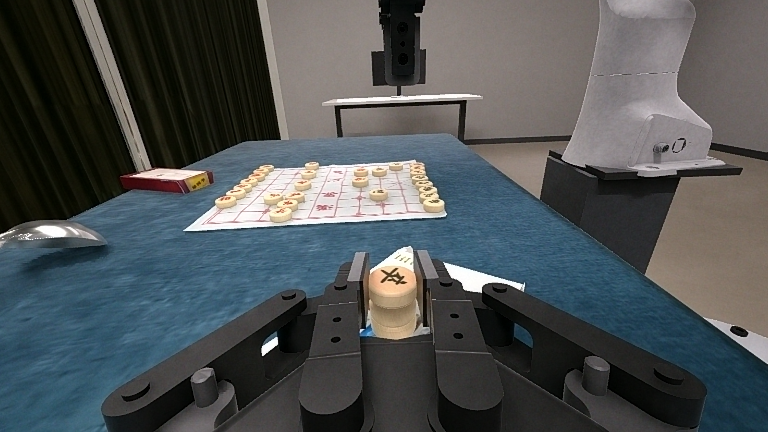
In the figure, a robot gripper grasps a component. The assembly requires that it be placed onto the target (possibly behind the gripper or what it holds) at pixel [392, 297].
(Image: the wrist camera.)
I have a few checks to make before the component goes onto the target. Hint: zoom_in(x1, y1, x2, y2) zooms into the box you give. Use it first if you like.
zoom_in(330, 260, 430, 360)
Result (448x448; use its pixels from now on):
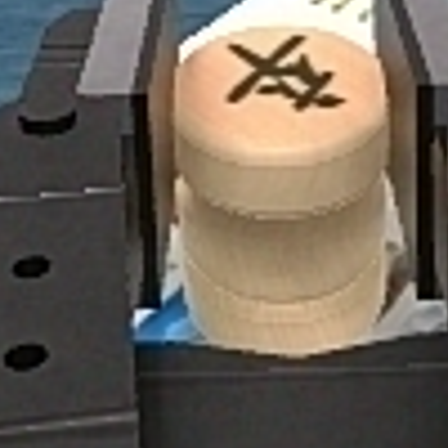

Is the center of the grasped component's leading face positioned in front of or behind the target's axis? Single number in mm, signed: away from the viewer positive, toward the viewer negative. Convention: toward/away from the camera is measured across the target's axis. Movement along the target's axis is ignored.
-6.0

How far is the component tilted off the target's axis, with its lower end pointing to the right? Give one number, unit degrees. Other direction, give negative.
0

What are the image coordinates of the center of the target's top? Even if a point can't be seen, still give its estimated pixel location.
(281, 170)

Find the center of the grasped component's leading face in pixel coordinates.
(281, 150)

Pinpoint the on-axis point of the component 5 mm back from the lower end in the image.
(279, 114)

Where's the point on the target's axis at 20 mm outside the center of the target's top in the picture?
(276, 30)

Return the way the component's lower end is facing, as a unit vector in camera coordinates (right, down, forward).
[0.04, 0.92, 0.40]

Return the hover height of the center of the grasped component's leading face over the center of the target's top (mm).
7.7 mm

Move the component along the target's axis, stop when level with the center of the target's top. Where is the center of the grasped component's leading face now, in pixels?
(282, 203)

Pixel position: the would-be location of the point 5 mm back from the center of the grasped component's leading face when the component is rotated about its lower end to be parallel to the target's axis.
(279, 114)
